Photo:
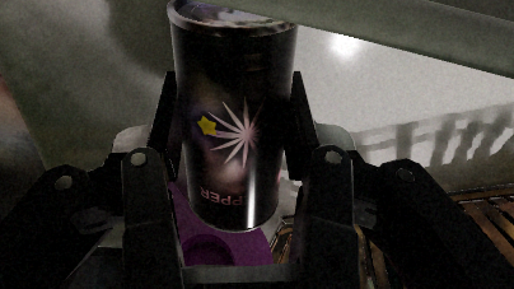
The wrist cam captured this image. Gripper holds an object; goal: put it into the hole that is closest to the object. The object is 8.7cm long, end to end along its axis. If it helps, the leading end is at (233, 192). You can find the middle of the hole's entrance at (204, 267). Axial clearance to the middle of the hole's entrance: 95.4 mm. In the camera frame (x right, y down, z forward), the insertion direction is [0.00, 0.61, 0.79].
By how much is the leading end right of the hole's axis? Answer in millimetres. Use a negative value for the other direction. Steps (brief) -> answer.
Leading end at (233, 192), hole at (204, 267)
Gap along the axis ≈ 95.4 mm
Pushed straight in, it lands at (233, 245)
Its miss has a component of 29.0 px right
Scale that way ≈ 1.44 px/mm
Offset = 29.0 / 1.44 = 20.1 mm
Answer: 20.1
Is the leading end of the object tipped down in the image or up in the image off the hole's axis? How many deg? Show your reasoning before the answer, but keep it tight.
Leading end at (233, 192)
50 mm back along its center line: (233, 103)
If it were straight, that would be at (232, 134)
The difference has a component of 35.1 px up in the image
At about 2.25 px/mm, that's 35.1 / 2.25 = 15.6 mm
Its tail end leans asin(15.6 / 50) = 18° that way, so its leading end points down in the image
Answer: Down, 18°
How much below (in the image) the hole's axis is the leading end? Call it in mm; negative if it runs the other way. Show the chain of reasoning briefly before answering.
Leading end at (233, 192), hole at (204, 267)
Gap along the axis ≈ 95.4 mm
Pushed straight in, it lands at (233, 245)
Its miss has a component of 21.6 px up in the image
Scale that way ≈ 1.56 px/mm
Offset = 21.6 / 1.56 = 13.8 mm
Answer: -13.8
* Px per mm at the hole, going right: 1.5
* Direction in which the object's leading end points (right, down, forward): [0.00, 0.83, 0.56]
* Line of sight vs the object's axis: 41°
